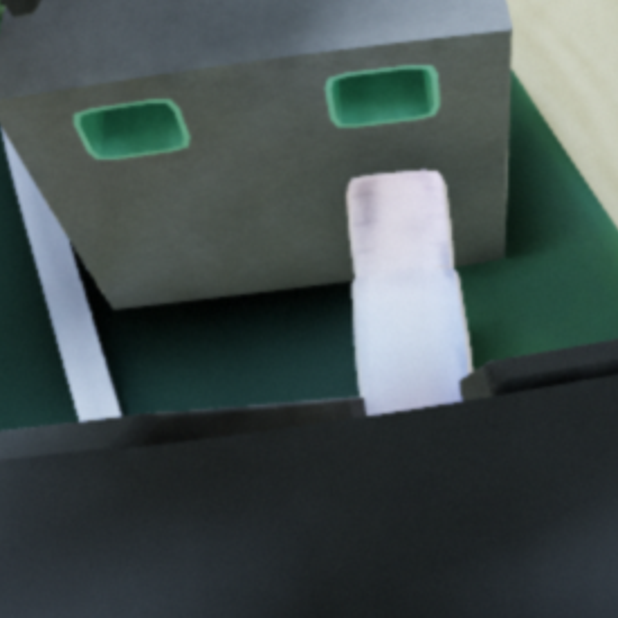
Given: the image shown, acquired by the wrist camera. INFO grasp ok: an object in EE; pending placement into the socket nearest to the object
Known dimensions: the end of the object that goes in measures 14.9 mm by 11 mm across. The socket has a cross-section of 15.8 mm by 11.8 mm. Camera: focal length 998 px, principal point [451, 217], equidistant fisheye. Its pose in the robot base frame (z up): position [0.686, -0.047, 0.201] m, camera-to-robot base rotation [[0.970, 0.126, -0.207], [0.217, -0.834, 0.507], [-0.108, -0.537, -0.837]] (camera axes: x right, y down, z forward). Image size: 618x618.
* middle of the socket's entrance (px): [383, 97]
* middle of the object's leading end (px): [395, 185]
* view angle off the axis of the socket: 49.4 degrees
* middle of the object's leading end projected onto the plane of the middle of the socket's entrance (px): [386, 114]
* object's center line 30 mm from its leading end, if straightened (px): [417, 362]
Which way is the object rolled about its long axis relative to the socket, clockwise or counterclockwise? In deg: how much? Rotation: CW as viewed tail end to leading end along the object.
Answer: clockwise, 1.4 degrees
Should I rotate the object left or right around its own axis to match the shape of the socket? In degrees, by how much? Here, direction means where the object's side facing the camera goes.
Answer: left, 1.4 degrees
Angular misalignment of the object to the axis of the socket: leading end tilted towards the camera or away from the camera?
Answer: away
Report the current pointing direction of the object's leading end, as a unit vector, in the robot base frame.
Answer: [-0.34, 0.94, -0.10]
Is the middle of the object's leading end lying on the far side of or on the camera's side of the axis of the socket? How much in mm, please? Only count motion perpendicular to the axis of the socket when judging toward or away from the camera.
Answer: far side, 4.3 mm
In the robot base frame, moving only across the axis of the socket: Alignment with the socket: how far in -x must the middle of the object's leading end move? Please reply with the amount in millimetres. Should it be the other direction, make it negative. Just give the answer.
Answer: -0.1
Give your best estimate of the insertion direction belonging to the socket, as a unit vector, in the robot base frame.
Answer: [-0.35, 0.94, 0.00]
